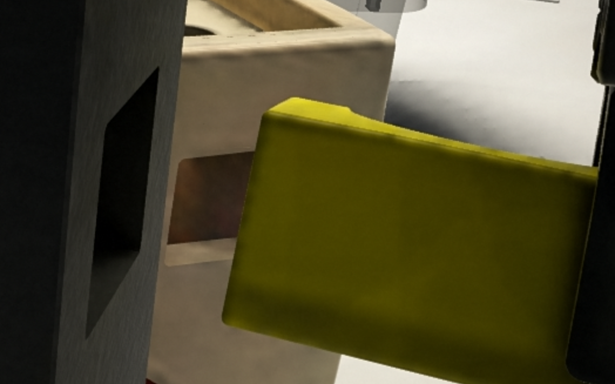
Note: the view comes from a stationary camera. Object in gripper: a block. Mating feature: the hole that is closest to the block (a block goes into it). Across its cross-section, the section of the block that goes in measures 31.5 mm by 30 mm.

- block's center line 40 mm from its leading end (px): [535, 264]
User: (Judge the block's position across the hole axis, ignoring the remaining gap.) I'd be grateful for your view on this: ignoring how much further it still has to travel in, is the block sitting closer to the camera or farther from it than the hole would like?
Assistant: farther
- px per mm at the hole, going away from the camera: 1.4
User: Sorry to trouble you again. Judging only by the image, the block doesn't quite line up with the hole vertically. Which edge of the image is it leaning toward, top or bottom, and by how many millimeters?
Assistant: Top, 2.7 mm
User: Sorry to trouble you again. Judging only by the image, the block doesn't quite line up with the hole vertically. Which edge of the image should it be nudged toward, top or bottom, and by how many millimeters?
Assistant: Bottom, 2.7 mm
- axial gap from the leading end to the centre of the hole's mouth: 19.0 mm
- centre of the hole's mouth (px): [123, 197]
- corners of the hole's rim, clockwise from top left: [159, 64], [139, 257], [84, 342], [104, 123]
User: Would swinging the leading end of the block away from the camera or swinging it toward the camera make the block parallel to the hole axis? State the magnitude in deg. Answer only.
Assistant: 0°
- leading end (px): [255, 203]
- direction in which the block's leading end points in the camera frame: [-0.94, -0.21, 0.28]
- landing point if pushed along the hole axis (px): [132, 181]
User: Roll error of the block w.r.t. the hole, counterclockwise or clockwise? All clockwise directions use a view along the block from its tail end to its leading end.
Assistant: clockwise
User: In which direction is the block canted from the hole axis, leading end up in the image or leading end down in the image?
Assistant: up
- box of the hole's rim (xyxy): [84, 64, 159, 342]
